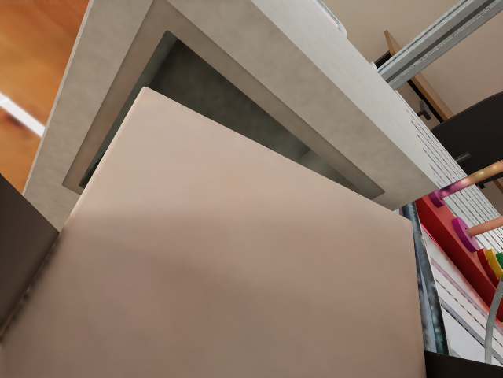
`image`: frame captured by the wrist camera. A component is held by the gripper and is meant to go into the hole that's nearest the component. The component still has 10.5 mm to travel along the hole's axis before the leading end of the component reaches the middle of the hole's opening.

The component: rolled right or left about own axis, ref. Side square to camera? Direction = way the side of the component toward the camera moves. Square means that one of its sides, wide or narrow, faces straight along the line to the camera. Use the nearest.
Right
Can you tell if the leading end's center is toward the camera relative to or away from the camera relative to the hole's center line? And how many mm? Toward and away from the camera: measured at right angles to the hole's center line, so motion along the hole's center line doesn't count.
4.1 mm toward
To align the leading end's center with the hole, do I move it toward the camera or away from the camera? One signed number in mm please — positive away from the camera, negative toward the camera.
4.1
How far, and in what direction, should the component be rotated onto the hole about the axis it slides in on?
10 degrees clockwise
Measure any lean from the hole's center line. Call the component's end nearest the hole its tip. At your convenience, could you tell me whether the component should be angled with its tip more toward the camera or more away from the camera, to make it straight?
Away
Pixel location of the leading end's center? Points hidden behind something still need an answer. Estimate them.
[233, 215]
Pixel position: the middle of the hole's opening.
[207, 188]
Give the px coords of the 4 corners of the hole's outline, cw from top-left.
[166, 28], [362, 191], [228, 266], [77, 185]
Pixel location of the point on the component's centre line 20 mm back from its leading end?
[214, 292]
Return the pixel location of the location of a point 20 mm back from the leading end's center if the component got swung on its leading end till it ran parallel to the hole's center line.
[216, 285]
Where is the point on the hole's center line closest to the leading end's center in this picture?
[198, 215]
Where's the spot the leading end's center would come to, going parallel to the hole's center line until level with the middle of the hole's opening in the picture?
[240, 187]
